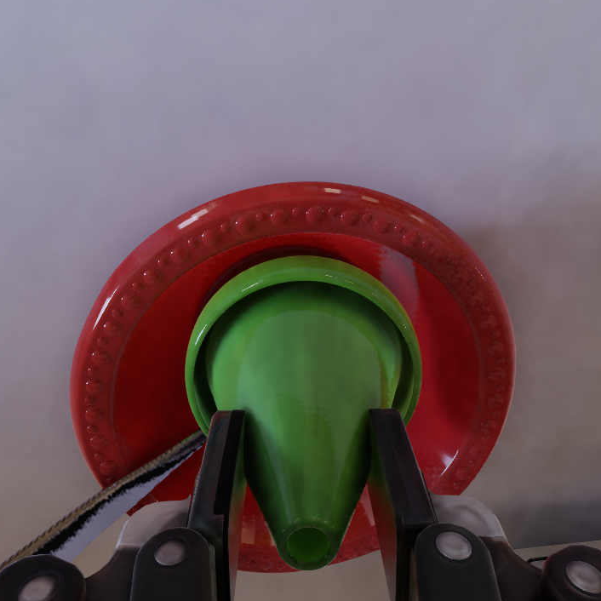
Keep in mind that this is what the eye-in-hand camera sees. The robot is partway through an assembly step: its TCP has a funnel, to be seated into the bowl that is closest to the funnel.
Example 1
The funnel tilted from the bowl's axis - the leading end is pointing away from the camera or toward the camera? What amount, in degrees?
Away, 5.0°
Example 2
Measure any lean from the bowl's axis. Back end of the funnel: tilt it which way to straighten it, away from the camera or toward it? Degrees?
Away from the camera, 5.0°
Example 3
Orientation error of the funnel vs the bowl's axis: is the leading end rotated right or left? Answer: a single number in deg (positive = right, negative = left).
4.9
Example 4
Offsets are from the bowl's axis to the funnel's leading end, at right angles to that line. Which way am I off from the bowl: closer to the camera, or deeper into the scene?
Closer to the camera.
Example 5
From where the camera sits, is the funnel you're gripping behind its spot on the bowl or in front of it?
In front
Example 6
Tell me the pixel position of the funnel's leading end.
(303, 361)
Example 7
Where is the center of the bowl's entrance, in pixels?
(304, 409)
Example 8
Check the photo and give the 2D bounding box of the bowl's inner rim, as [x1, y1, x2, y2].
[95, 216, 496, 562]
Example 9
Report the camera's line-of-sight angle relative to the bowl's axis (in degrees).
38.1°
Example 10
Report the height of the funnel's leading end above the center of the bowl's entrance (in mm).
6.0 mm
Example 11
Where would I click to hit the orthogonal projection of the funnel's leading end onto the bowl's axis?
(306, 421)
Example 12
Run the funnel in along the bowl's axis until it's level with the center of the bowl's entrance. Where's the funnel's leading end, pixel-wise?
(301, 350)
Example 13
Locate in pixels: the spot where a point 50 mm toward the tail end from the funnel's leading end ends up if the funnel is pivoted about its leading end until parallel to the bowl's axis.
(330, 487)
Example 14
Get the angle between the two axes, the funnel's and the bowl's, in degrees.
7.0°
